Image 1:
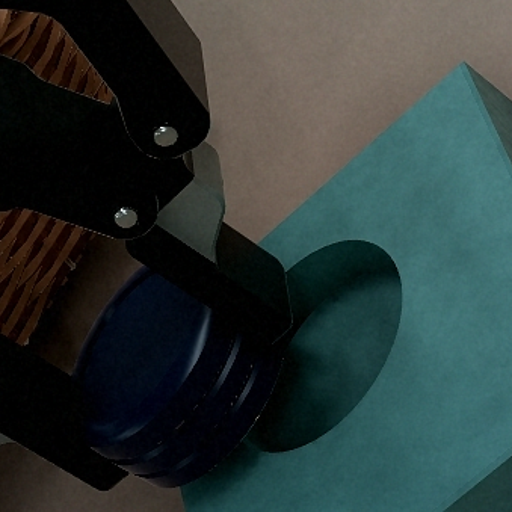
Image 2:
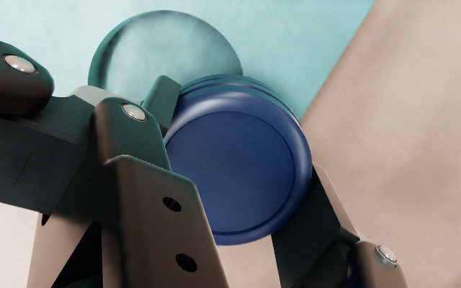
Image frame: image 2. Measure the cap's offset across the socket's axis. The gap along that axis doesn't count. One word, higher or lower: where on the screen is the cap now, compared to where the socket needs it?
lower
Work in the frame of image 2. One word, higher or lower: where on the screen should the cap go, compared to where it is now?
higher
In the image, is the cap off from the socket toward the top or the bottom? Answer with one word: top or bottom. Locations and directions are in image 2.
bottom
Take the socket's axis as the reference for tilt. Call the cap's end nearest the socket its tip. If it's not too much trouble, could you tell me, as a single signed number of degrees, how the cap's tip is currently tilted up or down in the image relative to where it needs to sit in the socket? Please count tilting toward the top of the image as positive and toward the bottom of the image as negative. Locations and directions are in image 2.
+5°
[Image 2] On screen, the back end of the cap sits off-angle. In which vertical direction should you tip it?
Up
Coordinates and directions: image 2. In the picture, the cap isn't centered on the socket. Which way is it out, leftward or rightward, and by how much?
Rightward, 17.1 mm
